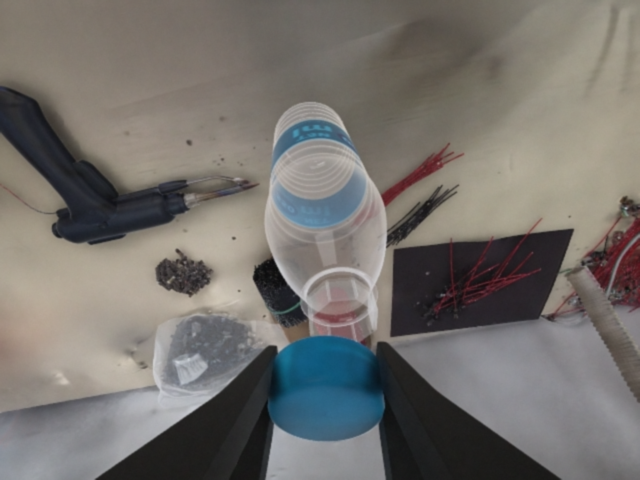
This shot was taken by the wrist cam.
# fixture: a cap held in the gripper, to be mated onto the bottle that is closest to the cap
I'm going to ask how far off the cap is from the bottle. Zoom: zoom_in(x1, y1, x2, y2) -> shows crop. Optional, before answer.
zoom_in(190, 240, 430, 480)
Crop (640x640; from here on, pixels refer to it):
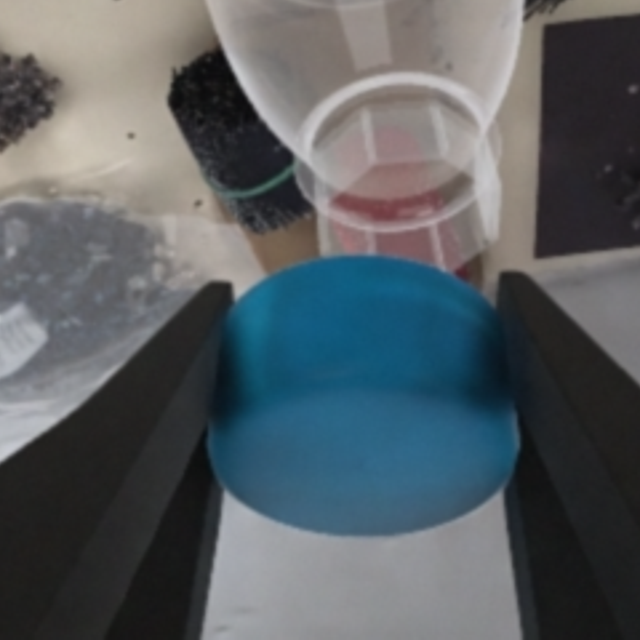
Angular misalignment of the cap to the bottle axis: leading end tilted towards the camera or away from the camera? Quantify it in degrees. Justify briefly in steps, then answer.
Leading end at (362, 345)
10 mm back along its center line: (362, 429)
If it were straight, that would be at (371, 427)
The difference has a component of 0.6 px away from the camera
At about 5.36 px/mm, that's 0.6 / 5.36 = 0.1 mm
Its back end leans asin(0.1 / 10) = 1° that way, so its leading end points towards the camera
Answer: towards, 1°
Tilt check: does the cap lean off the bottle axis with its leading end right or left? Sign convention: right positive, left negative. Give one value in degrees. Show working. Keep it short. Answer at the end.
Leading end at (362, 345)
10 mm back along its center line: (362, 429)
If it were straight, that would be at (371, 427)
The difference has a component of 8.6 px left
At about 9.44 px/mm, that's 8.6 / 9.44 = 0.9 mm
Its back end leans asin(0.9 / 10) = 5° that way, so its leading end points right
Answer: 5
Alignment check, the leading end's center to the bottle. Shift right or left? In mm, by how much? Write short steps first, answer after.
Leading end at (362, 345), bottle at (409, 221)
Gap along the axis ≈ 22.5 mm
Pushed straight on, it lands at (346, 201)
Its miss has a component of 59.0 px left
Scale that way ≈ 7.32 px/mm
Offset = 59.0 / 7.32 = 8.1 mm
Answer: right, 8.1 mm
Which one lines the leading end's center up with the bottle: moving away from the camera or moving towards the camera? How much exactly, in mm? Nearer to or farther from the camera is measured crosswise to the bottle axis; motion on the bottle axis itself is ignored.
away, 5.7 mm
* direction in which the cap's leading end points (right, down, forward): [0.01, -0.58, 0.82]
